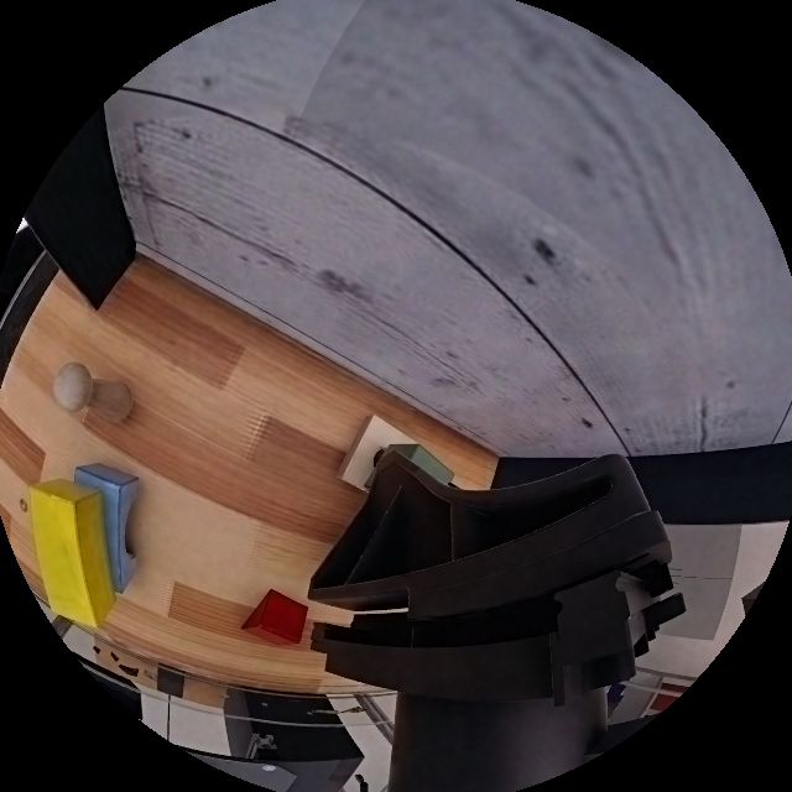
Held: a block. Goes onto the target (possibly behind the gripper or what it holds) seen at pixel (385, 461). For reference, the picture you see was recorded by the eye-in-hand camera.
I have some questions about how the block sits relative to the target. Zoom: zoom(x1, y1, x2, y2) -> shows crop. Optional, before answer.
zoom(240, 350, 480, 590)
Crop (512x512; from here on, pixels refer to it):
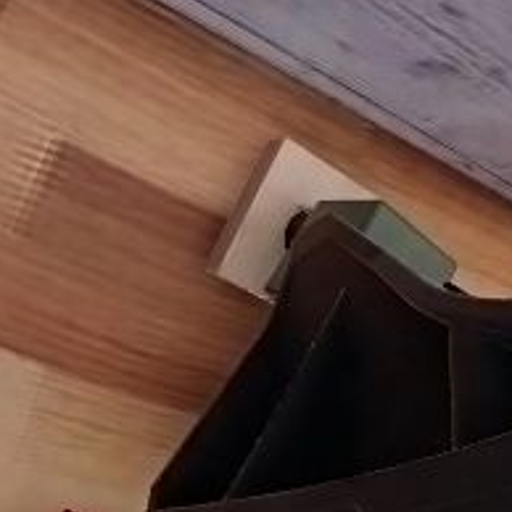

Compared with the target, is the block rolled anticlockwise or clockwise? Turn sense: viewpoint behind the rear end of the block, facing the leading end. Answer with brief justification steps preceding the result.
Across its leading end, its midline runs from (301, 318) to (356, 228)
Matched to the target, that would run from (307, 321) to (351, 224)
So it's rolled about 8° clockwise
=> Clockwise

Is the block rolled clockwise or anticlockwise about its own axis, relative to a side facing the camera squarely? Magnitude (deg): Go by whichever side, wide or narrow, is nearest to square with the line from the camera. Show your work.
Across its leading end, its midline runs from (301, 318) to (356, 228)
Square to the camera, that would run from (318, 325) to (340, 220)
So it's rolled about 22° clockwise
=> Clockwise, 22°

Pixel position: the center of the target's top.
(310, 237)

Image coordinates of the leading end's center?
(329, 272)

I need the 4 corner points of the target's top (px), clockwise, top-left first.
(285, 136), (391, 203), (335, 331), (217, 274)

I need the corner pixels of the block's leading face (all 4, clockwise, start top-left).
(318, 197), (391, 256), (340, 344), (259, 290)

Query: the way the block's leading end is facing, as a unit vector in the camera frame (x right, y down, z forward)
[-0.51, 0.14, 0.85]

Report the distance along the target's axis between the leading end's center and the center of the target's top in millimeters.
15.0 mm

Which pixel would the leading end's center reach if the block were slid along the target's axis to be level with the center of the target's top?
(303, 266)
